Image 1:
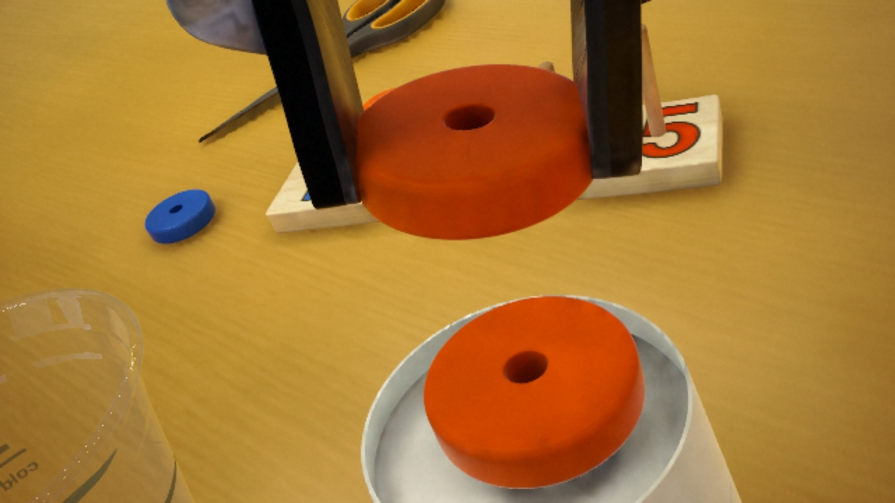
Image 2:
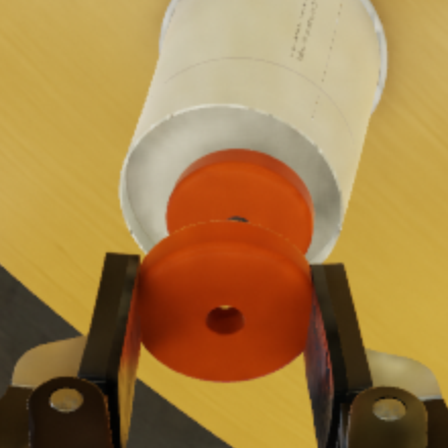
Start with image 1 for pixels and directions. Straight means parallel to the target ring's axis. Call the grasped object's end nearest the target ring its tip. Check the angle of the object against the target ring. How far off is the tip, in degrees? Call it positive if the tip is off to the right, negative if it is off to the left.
-9°

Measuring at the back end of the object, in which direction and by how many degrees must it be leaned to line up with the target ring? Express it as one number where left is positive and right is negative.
+9°

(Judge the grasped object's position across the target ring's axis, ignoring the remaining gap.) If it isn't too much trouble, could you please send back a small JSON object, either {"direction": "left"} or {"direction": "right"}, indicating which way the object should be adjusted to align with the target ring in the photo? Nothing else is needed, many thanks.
{"direction": "left"}

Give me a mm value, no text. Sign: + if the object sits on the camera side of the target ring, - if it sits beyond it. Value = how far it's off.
-7.5

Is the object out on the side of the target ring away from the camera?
Yes

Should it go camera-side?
Yes.
